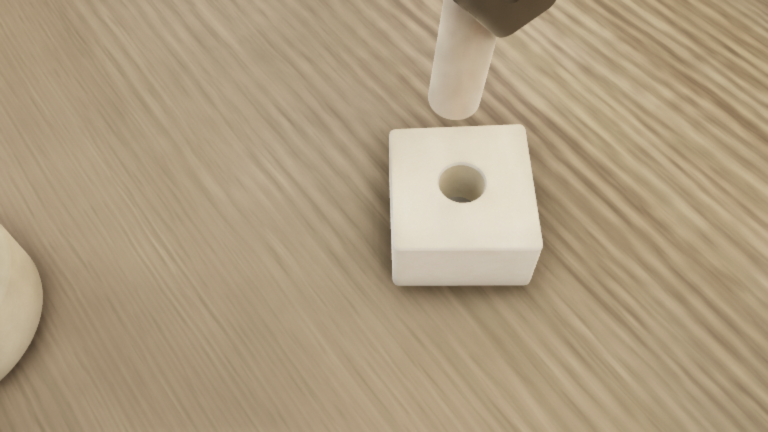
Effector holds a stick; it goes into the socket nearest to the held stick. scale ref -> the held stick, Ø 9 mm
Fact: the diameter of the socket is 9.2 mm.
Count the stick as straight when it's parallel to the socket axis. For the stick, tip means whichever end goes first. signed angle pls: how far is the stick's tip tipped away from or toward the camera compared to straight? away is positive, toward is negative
+2.1°

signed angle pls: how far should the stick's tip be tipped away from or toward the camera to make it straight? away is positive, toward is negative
-2.1°

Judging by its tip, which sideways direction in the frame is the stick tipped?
Left

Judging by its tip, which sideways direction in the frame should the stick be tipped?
Right

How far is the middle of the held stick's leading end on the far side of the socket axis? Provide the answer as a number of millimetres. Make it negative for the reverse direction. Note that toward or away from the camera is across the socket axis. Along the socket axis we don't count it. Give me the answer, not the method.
0.2
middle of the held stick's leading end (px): [453, 100]
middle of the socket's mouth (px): [462, 181]
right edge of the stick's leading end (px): [479, 104]
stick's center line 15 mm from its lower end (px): [466, 40]
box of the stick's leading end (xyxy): [427, 79, 479, 121]
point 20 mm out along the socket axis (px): [471, 118]
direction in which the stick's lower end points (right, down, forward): [-0.05, 0.48, 0.88]
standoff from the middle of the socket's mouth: 24.1 mm
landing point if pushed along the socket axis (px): [444, 178]
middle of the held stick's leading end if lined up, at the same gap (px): [473, 103]
